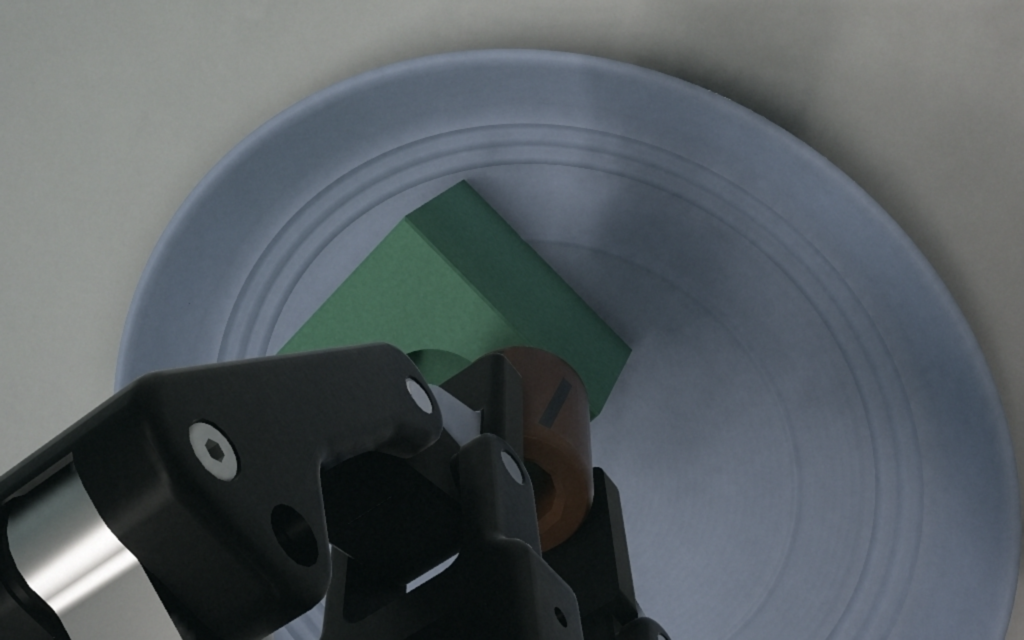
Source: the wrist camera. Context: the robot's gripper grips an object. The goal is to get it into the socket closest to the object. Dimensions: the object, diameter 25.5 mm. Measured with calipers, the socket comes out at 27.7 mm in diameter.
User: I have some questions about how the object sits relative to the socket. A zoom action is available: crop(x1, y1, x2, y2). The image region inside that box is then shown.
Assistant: crop(310, 130, 810, 630)
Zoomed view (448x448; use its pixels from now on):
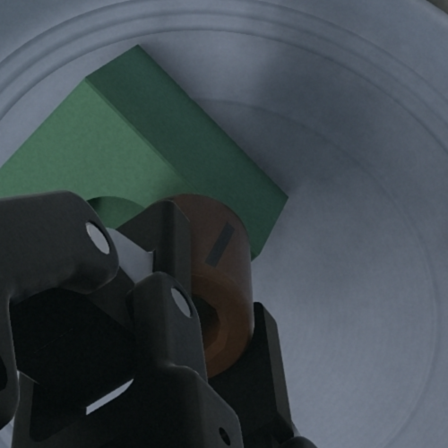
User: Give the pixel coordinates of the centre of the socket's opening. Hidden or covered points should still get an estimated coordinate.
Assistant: x=115, y=255
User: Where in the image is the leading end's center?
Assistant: x=188, y=243
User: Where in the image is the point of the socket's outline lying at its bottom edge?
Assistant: x=116, y=311
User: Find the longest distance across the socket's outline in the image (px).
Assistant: 125 px
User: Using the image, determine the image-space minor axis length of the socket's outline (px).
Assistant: 108 px
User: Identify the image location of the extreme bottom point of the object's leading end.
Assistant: x=188, y=294
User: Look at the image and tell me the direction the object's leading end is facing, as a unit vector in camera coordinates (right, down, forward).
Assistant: [0.03, -0.43, 0.90]
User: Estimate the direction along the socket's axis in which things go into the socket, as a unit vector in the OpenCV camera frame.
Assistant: [0.27, -0.31, 0.91]
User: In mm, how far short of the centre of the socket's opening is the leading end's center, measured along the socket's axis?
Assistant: 5.2 mm
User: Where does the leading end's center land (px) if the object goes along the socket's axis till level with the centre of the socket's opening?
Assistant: x=195, y=234
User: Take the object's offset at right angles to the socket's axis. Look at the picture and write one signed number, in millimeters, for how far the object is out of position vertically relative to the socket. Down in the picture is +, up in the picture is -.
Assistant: -6.9 mm
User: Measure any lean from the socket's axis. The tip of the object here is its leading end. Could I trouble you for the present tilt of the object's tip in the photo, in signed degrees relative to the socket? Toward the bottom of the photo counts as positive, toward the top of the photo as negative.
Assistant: -7°
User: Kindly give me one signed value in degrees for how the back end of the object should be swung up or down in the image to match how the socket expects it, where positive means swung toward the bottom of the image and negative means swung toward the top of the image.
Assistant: -7°
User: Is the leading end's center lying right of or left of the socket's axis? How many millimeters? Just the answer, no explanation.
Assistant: right, 18.4 mm
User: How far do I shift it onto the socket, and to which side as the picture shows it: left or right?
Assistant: 18.4 mm to the left
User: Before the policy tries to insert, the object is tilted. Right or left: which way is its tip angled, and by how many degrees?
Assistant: Left, 13 degrees
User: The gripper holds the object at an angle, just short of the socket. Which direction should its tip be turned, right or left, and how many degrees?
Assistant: Right, 13 degrees
